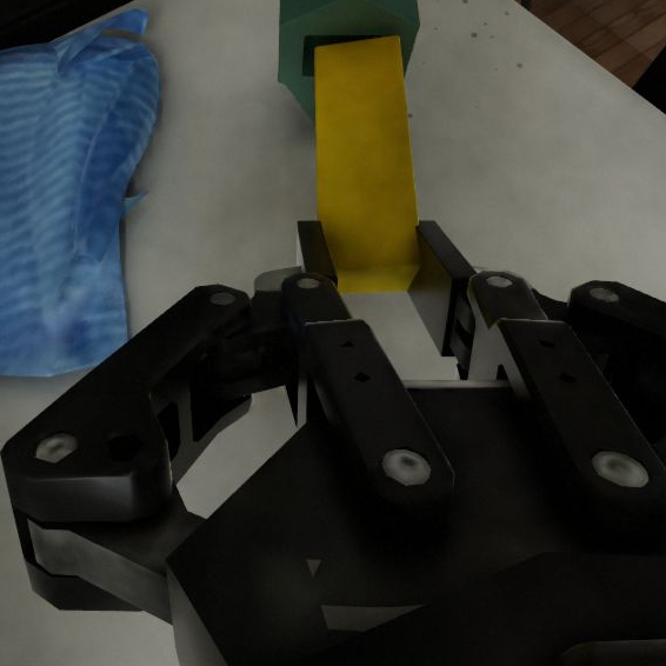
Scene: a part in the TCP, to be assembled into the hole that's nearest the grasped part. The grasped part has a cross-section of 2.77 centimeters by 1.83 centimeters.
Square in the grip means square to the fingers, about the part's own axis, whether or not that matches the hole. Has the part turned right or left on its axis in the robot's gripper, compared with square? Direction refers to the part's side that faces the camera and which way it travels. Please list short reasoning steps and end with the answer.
Across its leading end, its midline runs from (317, 64) to (399, 53)
Square in the fingers, that would run from (316, 59) to (398, 59)
So it's rolled about 11° left
Answer: left
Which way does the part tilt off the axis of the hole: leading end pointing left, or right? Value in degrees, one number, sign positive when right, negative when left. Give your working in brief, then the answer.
Leading end at (357, 59)
50 mm back along its center line: (364, 182)
If it were straight, that would be at (364, 182)
The difference has a component of 0.4 px right
At about 3.35 px/mm, that's 0.4 / 3.35 = 0.1 mm
Its rear end leans asin(0.1 / 50) = 0° that way
Answer: 0
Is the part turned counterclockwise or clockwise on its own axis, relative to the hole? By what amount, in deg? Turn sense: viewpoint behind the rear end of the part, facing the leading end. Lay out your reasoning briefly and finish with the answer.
Across its leading end, its midline runs from (317, 64) to (399, 53)
Matched to the hole, that would run from (316, 59) to (398, 59)
So it's rolled about 11° counterclockwise
Answer: 11 deg counterclockwise
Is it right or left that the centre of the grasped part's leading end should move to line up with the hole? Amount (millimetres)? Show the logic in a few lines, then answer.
Leading end at (357, 59), hole at (344, 56)
Gap along the axis ≈ 2.3 mm
Pushed straight in, it lands at (357, 54)
Its miss has a component of 12.9 px right
Scale that way ≈ 2.96 px/mm
Offset = 12.9 / 2.96 = 4.4 mm
Answer: 4.4 mm left
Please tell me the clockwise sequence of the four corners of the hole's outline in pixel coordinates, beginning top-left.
(304, 35), (391, 35), (381, 76), (301, 76)
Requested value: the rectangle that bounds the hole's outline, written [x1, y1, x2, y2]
[301, 35, 391, 76]
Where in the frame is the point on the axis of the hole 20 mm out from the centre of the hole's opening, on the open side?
(346, 101)
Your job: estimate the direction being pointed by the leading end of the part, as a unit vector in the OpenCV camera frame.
[0.05, -0.90, 0.44]
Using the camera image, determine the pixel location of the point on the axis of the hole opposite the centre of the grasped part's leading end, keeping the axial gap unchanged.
(344, 61)
